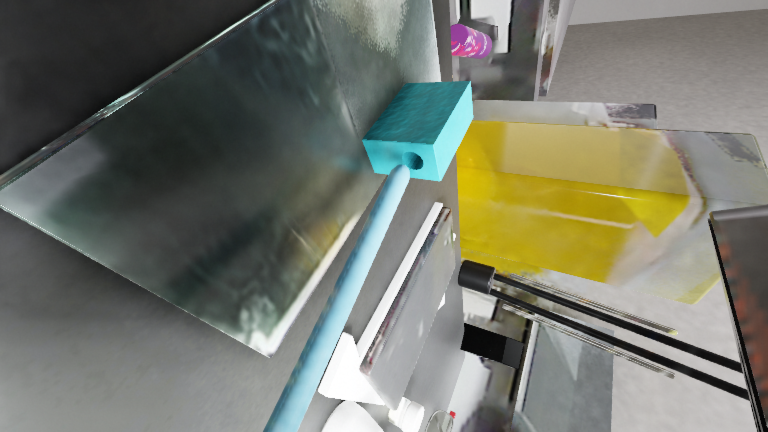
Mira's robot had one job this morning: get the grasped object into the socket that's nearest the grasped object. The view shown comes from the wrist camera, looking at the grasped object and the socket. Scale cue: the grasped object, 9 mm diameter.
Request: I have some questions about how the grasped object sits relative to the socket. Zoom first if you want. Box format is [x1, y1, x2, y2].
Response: [360, 120, 460, 220]
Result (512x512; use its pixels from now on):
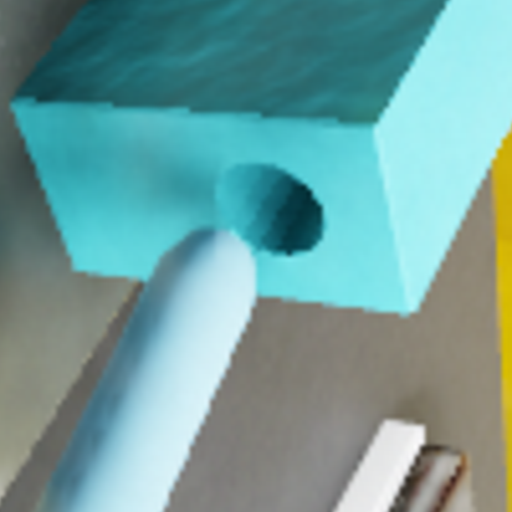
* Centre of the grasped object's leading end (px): [216, 257]
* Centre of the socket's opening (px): [269, 210]
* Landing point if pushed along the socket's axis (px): [247, 208]
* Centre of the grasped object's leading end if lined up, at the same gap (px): [239, 259]
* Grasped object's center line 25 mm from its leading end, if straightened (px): [86, 466]
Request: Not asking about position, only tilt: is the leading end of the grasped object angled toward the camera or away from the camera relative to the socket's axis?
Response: Away
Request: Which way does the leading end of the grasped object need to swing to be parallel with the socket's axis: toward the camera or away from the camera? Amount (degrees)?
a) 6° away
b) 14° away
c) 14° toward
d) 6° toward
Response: d
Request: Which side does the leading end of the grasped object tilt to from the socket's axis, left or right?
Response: Left
